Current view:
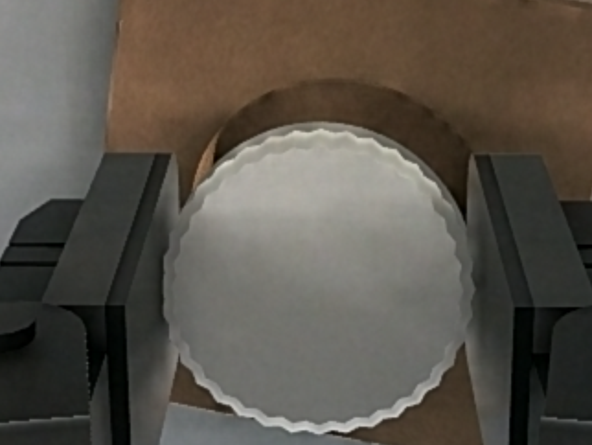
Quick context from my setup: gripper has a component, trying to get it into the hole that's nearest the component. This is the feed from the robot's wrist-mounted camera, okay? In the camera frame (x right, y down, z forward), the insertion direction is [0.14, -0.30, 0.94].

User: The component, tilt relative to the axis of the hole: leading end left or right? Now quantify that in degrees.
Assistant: 1 deg left
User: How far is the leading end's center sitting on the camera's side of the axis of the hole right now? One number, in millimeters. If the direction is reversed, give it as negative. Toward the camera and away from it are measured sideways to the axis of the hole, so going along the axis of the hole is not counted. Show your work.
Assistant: Leading end at [322, 272], hole at [342, 225]
Gap along the axis ≈ 12.2 mm
Pushed straight in, it lands at [338, 227]
Its miss has a component of 3.1 px away from the camera
Scale that way ≈ 8.26 px/mm
Offset = 3.1 / 8.26 = 0.4 mm
=> -0.4
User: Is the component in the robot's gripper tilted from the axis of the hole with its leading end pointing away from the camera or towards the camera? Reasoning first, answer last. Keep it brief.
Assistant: Leading end at [322, 272]
10 mm back along its center line: [321, 282]
If it were straight, that would be at [307, 314]
The difference has a component of 31.9 px towards the camera
At about 9.23 px/mm, that's 31.9 / 9.23 = 3.5 mm
Its tail end leans asin(3.5 / 10) = 20° that way, so its leading end points away from the camera
=> away
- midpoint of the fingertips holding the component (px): [322, 268]
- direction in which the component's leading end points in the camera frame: [0.01, 0.02, 1.00]
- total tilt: 20 deg
